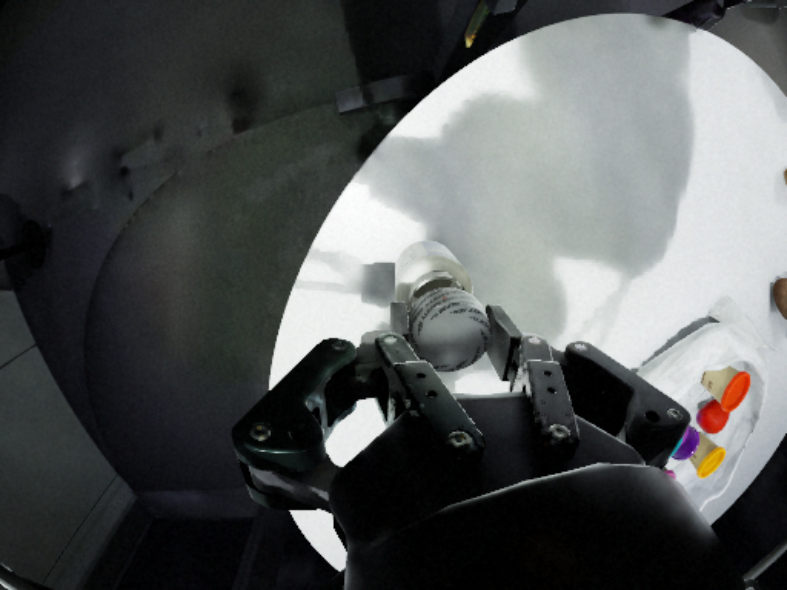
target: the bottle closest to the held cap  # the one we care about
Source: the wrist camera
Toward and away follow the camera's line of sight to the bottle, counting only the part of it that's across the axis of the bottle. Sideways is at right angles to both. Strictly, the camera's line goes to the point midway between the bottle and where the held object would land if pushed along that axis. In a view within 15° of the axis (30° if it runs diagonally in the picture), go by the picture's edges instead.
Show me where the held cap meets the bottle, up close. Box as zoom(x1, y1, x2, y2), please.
zoom(360, 200, 520, 360)
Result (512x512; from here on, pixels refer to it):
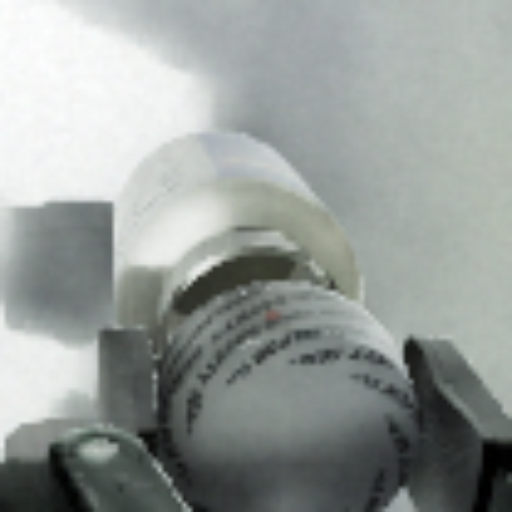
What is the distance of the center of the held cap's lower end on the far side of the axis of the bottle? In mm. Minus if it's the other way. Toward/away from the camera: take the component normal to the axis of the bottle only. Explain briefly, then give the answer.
Leading end at (272, 384), bottle at (256, 341)
Gap along the axis ≈ 15.0 mm
Pushed straight on, it lands at (260, 351)
Its miss has a component of 11.5 px away from the camera
Scale that way ≈ 5.56 px/mm
Offset = 11.5 / 5.56 = 2.1 mm
Answer: 2.1
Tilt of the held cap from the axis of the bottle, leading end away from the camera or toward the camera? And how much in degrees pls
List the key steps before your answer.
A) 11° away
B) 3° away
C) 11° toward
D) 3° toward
If it were straight, the held cap would be seen about 23° from end-on
It's seen about 34° from end-on
Its back end leans 34 - 23 = 11° away from the camera, so its leading end points toward the camera
Answer: C
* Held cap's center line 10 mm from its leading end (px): (281, 421)
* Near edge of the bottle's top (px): (221, 252)
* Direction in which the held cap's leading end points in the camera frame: [-0.01, -0.49, 0.87]
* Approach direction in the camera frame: [-0.01, -0.30, 0.95]
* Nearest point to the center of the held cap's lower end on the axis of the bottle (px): (268, 373)
